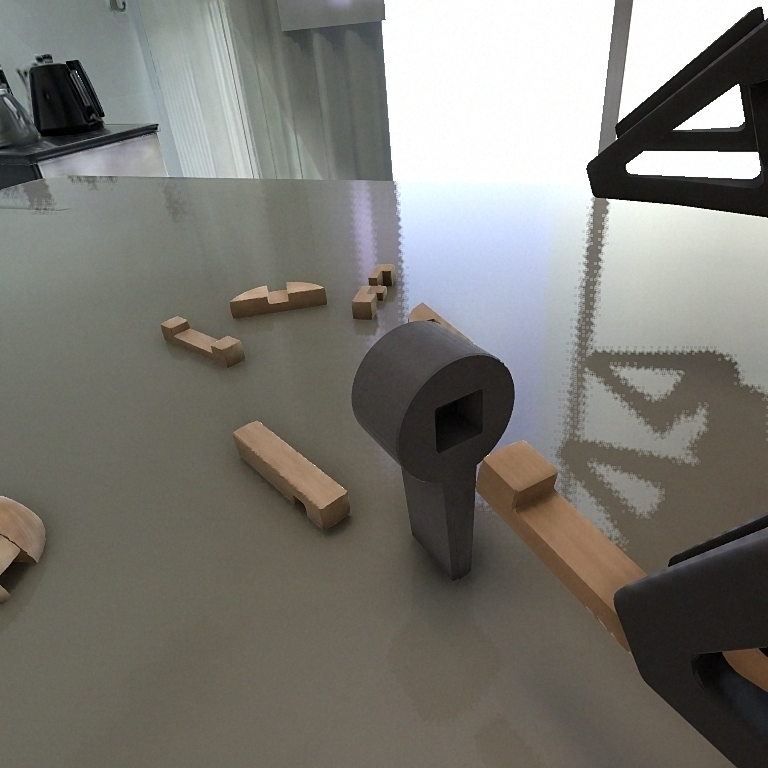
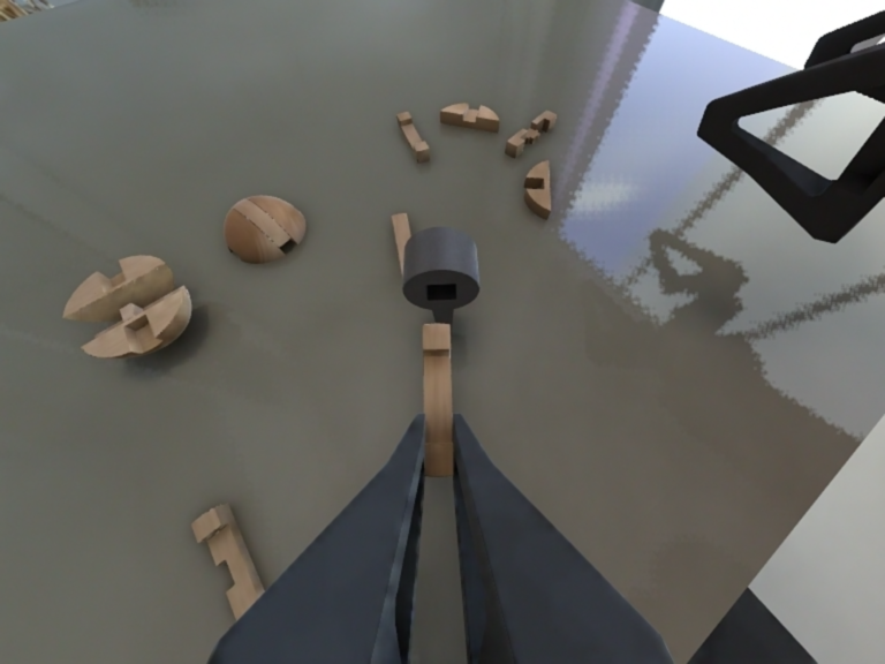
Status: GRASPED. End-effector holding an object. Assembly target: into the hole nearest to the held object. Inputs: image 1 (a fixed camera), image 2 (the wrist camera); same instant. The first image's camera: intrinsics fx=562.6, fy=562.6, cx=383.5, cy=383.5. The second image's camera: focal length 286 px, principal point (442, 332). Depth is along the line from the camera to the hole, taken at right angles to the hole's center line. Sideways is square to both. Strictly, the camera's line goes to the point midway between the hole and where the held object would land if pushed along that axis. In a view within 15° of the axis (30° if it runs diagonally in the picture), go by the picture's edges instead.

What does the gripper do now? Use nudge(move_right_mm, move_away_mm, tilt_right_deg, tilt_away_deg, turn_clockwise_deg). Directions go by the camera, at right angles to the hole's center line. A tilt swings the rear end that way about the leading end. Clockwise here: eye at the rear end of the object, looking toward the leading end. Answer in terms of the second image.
nudge(2.5, -0.2, 0, -8, -3)
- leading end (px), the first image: (495, 461)
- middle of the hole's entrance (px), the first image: (459, 421)
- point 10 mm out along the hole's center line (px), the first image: (487, 443)
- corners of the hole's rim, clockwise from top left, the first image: (434, 409), (482, 388), (482, 432), (436, 454)
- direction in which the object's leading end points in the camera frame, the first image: [-0.52, -0.54, 0.67]
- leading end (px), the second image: (436, 324)
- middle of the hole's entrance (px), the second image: (441, 292)
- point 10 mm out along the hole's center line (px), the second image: (441, 312)
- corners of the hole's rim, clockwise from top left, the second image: (424, 285), (456, 283), (456, 299), (427, 300)
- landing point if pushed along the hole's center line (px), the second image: (435, 292)
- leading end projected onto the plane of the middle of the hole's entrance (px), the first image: (451, 425)
